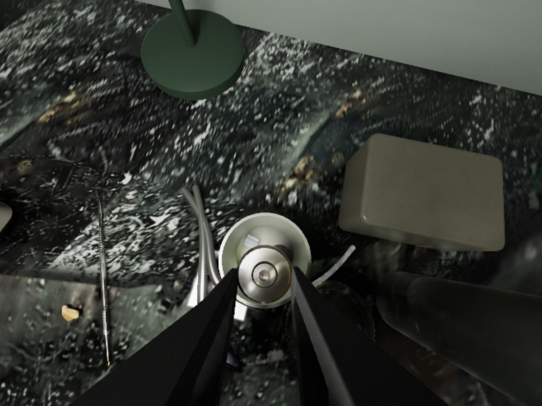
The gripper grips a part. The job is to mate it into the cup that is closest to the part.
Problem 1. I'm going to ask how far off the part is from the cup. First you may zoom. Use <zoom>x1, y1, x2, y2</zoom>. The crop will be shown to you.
<zoom>130, 160, 350, 380</zoom>
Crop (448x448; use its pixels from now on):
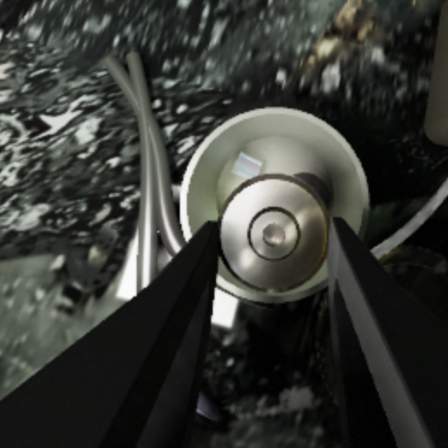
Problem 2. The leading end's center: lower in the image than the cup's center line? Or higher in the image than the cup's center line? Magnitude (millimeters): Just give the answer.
7.1 mm lower
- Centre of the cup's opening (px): (275, 200)
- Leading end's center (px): (274, 229)
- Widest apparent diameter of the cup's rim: 183 px
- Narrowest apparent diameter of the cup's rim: 176 px
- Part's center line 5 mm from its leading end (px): (273, 233)
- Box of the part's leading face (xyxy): [218, 172, 329, 287]
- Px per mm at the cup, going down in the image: 3.3
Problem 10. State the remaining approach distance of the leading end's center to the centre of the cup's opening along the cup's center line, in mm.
Unclear when looking along the axis: about 12 to 27 mm. A side view would settle it.
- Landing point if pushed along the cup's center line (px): (274, 223)
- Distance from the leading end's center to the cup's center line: 7.1 mm
